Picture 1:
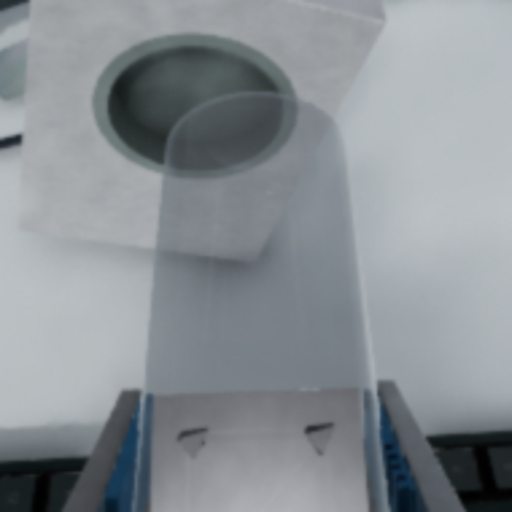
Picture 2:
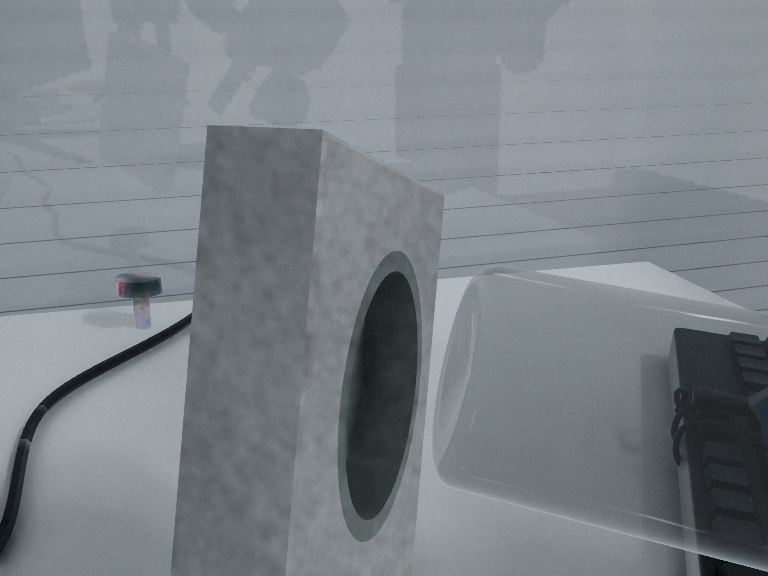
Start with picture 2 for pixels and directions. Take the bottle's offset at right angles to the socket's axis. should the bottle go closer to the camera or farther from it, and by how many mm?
closer to the camera, 20 mm
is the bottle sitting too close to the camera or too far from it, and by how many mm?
too far from the camera, 20 mm
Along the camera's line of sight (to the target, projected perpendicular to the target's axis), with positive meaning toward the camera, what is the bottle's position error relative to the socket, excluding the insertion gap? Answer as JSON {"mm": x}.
{"mm": -20}
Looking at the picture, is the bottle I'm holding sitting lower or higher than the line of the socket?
higher
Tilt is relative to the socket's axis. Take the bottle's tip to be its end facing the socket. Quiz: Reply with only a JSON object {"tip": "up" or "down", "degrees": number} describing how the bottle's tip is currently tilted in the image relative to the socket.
{"tip": "up", "degrees": 6}
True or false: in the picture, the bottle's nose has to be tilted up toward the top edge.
False
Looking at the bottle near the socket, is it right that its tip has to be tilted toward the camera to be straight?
No
